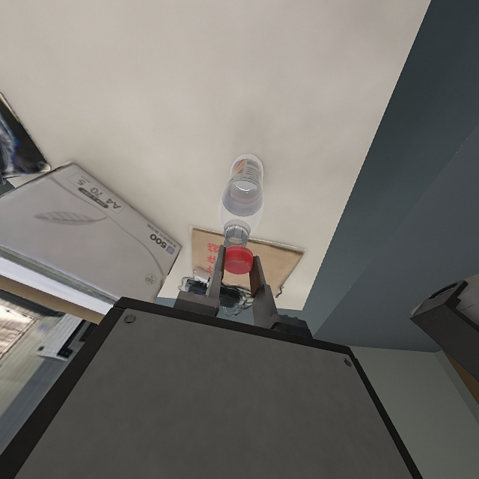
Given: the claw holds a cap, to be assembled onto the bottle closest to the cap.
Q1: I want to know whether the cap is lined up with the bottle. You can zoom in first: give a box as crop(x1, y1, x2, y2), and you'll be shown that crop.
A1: crop(200, 190, 300, 290)
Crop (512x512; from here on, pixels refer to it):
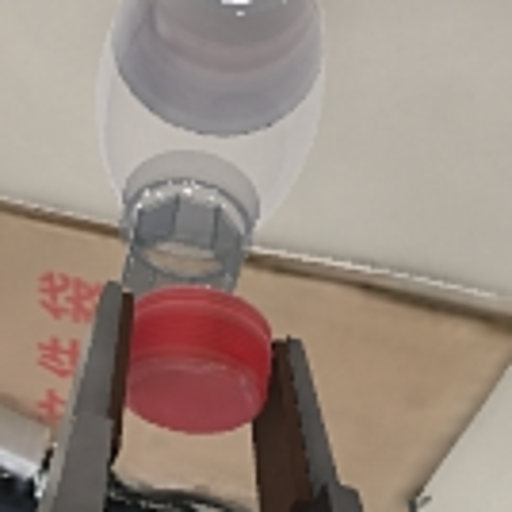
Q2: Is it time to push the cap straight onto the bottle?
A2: No. Swing the cap's back end 6.7° to the near side, pivoting on its leading end. Shift the cap 6.0 mm left and 2.3 mm to the near side. Then guide it straight on.
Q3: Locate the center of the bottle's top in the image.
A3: (178, 280)
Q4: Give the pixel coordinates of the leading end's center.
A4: (198, 328)
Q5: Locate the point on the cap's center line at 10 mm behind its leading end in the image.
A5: (193, 368)
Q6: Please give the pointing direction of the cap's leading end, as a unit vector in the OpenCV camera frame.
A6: [0.12, -0.77, 0.63]
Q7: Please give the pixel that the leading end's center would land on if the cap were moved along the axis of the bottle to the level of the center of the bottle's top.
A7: (203, 291)
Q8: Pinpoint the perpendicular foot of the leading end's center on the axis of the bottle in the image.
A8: (172, 317)
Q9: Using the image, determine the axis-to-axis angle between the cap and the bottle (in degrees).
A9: 6.8°
